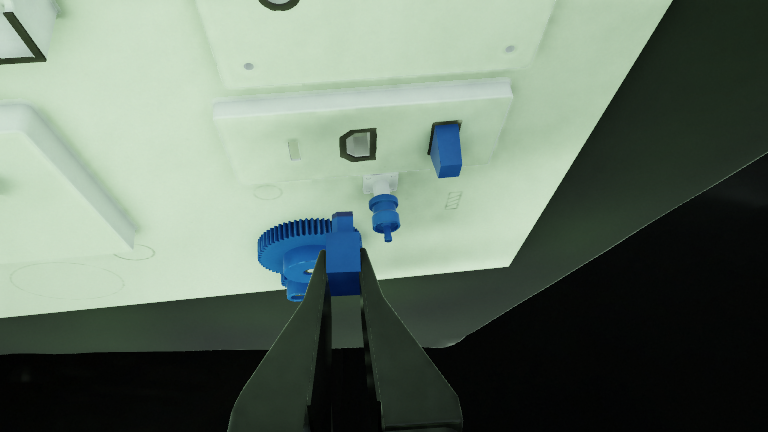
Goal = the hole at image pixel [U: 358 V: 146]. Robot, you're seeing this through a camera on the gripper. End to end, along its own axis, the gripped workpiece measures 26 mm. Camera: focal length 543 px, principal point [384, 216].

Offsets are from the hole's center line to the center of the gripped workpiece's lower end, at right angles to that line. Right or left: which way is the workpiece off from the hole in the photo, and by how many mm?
Left, 9.7 mm
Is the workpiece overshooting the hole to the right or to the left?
left
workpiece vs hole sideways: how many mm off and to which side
9.7 mm, left
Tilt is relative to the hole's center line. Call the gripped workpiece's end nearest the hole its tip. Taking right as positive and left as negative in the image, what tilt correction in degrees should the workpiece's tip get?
-3°
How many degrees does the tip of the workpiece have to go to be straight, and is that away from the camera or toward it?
4°, toward the camera
